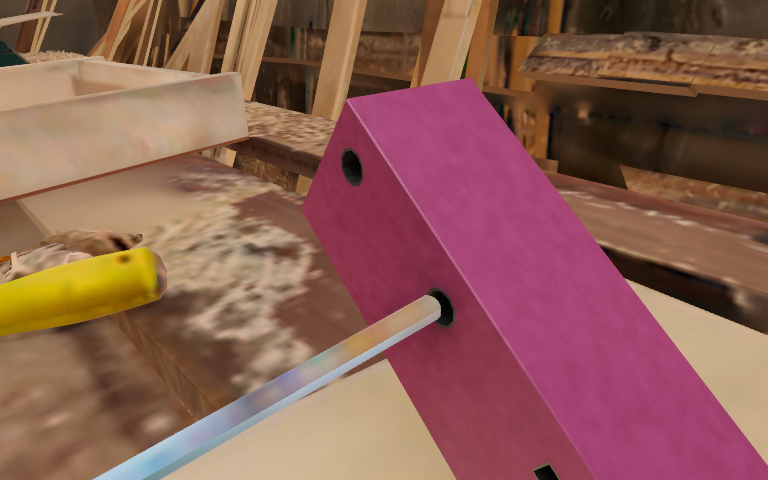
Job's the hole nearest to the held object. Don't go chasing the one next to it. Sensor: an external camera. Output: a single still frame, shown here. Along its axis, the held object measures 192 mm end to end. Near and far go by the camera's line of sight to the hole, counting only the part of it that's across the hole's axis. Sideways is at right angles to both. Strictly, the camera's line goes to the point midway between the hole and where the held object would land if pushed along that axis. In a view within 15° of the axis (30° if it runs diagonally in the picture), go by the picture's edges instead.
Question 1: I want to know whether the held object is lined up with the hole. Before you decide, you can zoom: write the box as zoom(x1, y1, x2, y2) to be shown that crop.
zoom(340, 220, 510, 390)
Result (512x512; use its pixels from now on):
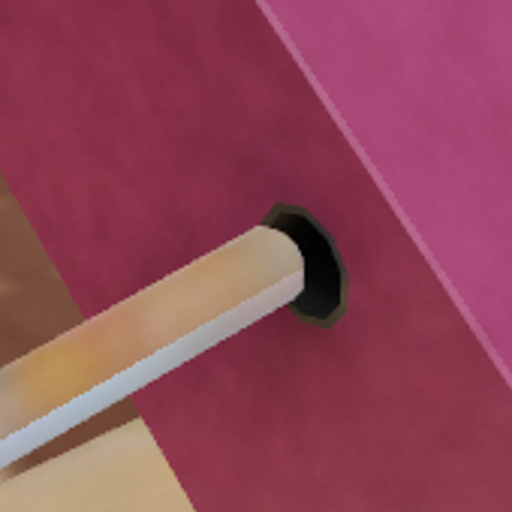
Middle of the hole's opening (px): [302, 265]
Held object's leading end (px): [291, 253]
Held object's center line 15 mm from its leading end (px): [148, 334]
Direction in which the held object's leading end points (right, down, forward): [0.79, -0.36, 0.50]
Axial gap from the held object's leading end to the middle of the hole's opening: 1.3 mm
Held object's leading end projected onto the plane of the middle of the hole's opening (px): [303, 248]
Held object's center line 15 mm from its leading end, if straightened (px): [146, 318]
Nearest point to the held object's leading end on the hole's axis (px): [291, 270]

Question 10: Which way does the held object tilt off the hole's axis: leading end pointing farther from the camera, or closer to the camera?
Closer

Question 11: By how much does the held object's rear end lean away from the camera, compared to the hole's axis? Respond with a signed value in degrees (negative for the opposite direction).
+3.5

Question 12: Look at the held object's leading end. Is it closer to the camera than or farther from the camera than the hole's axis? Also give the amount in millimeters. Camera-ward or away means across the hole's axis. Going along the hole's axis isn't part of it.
1.0 mm closer

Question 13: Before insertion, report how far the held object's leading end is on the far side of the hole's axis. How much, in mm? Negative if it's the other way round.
-1.0

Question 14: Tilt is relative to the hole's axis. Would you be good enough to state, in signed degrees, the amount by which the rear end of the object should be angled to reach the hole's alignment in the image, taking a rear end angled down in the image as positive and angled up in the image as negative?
-4.6°

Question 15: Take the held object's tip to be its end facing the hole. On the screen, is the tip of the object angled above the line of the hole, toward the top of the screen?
Yes
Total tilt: 5.8°
